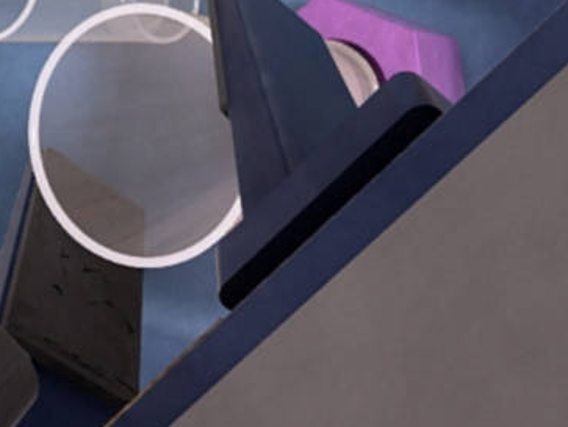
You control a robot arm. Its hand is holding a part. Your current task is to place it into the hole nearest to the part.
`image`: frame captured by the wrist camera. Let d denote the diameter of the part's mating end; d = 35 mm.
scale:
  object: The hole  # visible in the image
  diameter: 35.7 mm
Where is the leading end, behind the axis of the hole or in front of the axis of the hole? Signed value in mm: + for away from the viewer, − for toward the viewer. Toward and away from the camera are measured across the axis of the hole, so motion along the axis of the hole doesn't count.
0
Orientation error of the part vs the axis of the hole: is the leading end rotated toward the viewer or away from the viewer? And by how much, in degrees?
7° away
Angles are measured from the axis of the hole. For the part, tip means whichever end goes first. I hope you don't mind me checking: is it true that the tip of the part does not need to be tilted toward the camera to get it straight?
No
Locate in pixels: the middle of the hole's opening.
(330, 99)
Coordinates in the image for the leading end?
(323, 99)
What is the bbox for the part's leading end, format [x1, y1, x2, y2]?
[267, 39, 381, 159]
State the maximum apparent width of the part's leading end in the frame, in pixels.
120
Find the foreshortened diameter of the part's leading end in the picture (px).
113
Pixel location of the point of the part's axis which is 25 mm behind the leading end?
(293, 105)
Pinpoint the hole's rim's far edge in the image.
(276, 100)
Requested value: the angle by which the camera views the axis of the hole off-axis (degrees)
24
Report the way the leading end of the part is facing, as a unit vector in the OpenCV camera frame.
[0.37, 0.04, 0.93]
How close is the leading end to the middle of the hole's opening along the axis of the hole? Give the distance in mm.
5 mm
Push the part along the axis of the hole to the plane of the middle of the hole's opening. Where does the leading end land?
(330, 99)
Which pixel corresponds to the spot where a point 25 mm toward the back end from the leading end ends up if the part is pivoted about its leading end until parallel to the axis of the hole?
(282, 99)
